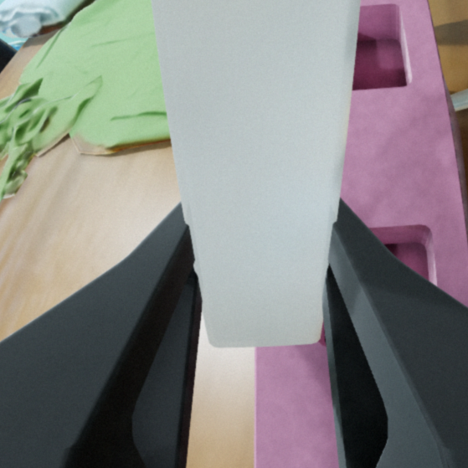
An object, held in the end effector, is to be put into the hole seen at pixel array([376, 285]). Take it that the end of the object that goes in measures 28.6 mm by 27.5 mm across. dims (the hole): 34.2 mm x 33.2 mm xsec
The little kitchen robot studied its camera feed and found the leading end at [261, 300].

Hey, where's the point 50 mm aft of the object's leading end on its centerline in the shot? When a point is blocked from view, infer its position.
[256, 161]
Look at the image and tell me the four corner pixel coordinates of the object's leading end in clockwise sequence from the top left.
[207, 260], [307, 254], [322, 343], [208, 351]
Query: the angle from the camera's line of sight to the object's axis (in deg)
32°
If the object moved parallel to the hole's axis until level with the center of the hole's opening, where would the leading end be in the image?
[270, 306]
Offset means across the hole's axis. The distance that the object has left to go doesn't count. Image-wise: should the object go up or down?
Up
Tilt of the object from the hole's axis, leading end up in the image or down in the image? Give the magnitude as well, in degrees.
Down, 24°
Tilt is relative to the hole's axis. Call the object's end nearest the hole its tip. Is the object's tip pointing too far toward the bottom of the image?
Yes
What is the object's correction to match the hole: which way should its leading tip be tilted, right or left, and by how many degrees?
Right, 10 degrees
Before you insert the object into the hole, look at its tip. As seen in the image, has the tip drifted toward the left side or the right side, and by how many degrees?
The left side, 10 degrees
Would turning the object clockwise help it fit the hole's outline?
Yes.
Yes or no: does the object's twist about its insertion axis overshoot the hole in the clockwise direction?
No
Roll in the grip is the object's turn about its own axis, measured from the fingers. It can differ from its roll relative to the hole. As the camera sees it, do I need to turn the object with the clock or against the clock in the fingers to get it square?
with
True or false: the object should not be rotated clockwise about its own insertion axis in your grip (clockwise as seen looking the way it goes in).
False
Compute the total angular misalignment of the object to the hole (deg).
26°
